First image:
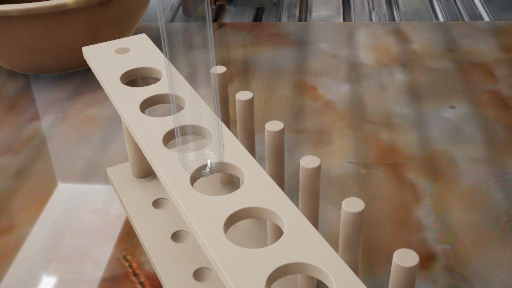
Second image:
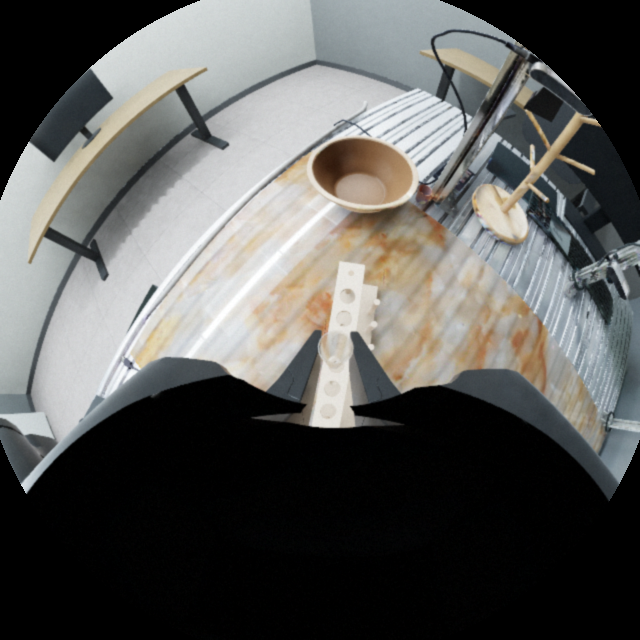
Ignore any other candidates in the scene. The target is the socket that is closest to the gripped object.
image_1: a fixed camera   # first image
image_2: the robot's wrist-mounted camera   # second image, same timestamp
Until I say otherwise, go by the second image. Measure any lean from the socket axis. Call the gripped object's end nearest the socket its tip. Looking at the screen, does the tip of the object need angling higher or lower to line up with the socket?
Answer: Higher

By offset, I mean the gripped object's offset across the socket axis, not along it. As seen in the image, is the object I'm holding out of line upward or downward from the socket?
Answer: upward

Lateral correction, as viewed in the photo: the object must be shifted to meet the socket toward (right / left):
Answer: Right

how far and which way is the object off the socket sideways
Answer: 3 mm left

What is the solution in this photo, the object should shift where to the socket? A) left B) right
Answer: B
